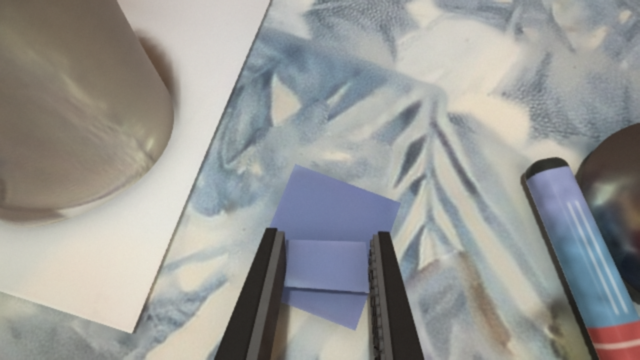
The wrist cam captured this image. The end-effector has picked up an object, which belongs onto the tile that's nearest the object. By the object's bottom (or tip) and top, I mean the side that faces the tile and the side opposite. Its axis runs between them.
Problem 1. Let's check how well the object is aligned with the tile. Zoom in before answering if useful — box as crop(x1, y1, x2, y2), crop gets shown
crop(170, 20, 510, 360)
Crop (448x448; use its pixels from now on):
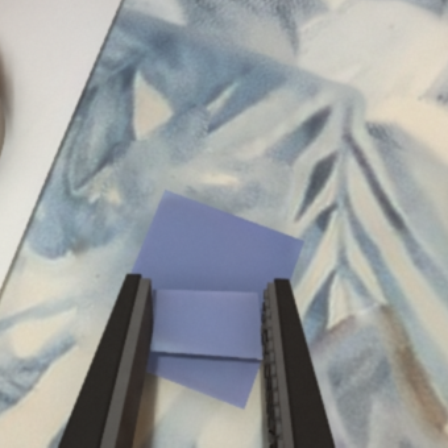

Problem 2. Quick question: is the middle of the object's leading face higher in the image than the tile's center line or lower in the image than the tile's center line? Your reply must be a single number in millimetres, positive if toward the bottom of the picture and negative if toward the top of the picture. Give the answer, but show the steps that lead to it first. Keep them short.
Bottom at (207,324), tile at (204,292)
Gap along the axis ≈ 9.9 mm
Pushed straight on, it lands at (208,328)
Its miss has a component of 36.3 px toward the bottom of the picture
Scale that way ≈ 2.92 px/mm
Offset = 36.3 / 2.92 = 12.4 mm
So: 12.4

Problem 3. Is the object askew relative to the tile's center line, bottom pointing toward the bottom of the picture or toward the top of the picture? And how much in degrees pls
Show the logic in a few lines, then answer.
Bottom at (207,324)
10 mm back along its center line: (207,320)
If it were straight, that would be at (207,319)
The difference has a component of 0.7 px toward the bottom of the picture
At about 3.33 px/mm, that's 0.7 / 3.33 = 0.2 mm
Its top leans asin(0.2 / 10) = 1° that way, so its bottom points toward the top of the picture
So: 1° up
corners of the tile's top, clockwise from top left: (164,189), (306,235), (251,413), (96,352)
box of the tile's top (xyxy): [96, 189, 306, 413]
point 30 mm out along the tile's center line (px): (201,271)
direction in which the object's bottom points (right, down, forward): [0.04, 0.33, 0.94]
